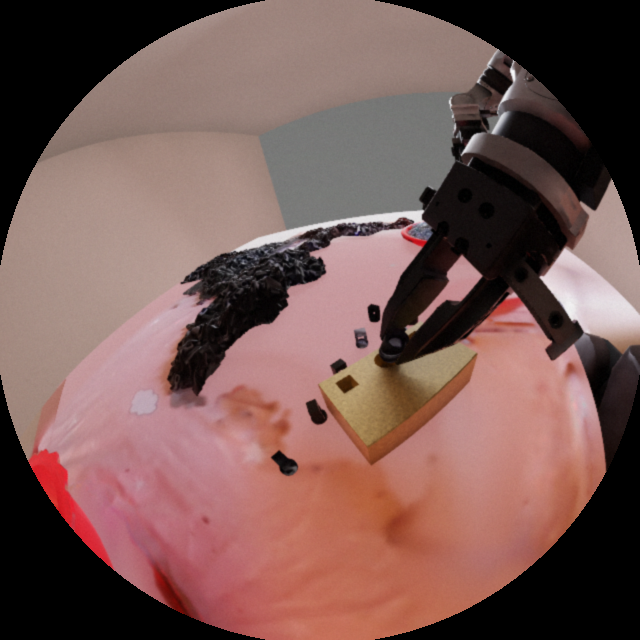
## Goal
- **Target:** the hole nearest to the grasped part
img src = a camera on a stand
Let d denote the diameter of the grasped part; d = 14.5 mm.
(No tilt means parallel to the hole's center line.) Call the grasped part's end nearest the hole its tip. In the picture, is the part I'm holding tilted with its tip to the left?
Yes
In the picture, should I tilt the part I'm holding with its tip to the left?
No
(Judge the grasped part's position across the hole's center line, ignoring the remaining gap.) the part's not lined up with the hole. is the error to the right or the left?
to the right
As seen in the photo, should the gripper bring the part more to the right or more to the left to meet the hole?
It should bring it more to the left.
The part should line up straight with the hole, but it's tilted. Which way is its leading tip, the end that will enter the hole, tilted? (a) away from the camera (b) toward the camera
a
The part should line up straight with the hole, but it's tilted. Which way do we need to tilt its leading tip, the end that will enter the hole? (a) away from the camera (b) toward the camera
b
